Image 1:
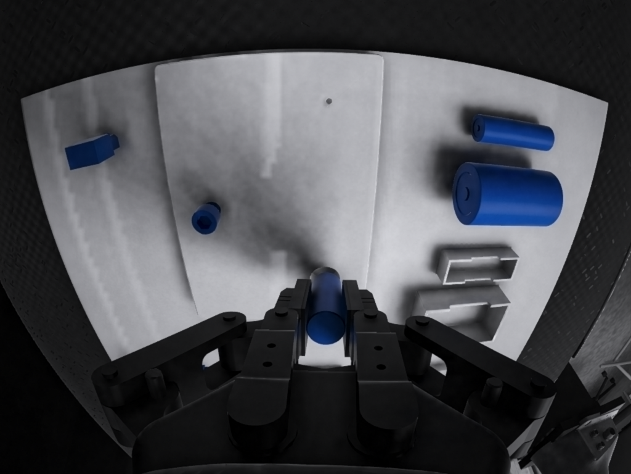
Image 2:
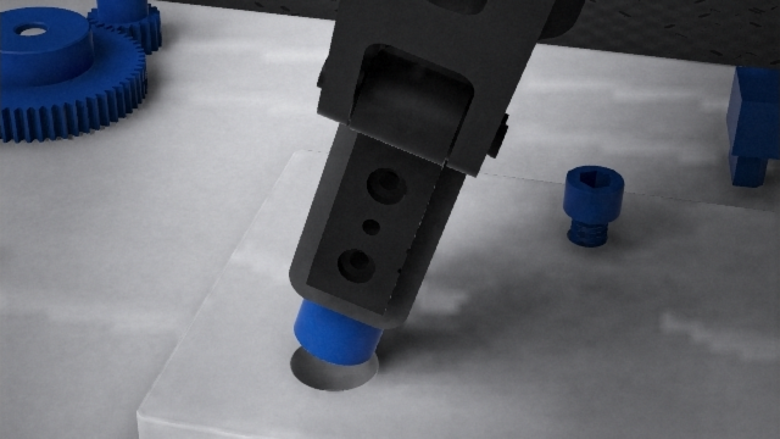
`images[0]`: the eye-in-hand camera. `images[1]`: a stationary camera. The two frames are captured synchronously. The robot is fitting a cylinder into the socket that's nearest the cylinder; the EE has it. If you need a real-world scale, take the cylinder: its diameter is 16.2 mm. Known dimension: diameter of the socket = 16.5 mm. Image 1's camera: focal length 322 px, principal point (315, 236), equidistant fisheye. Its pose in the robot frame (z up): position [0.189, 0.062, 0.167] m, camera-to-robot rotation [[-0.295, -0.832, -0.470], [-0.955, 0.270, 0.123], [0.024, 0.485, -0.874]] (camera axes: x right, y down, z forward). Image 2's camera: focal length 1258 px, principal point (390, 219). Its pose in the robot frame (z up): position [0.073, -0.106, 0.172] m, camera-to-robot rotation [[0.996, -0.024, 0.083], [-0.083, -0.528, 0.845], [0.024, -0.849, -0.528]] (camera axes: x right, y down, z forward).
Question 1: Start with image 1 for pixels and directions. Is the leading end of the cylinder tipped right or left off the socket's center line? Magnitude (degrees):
2.2 degrees right
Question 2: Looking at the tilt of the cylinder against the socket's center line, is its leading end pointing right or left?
right
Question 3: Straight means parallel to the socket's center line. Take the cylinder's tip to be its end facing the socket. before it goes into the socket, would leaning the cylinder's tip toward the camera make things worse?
no
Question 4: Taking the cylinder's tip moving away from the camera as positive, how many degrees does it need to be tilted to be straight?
-16.8°
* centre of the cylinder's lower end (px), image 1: (326, 285)
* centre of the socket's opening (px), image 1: (324, 279)
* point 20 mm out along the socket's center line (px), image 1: (326, 302)
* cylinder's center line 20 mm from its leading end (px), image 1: (326, 300)
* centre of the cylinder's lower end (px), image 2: (333, 338)
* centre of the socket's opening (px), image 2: (334, 362)
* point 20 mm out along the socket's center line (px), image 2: (334, 276)
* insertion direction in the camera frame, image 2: [-0.02, 0.85, 0.53]
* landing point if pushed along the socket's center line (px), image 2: (333, 364)
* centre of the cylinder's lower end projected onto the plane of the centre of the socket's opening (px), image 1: (326, 279)
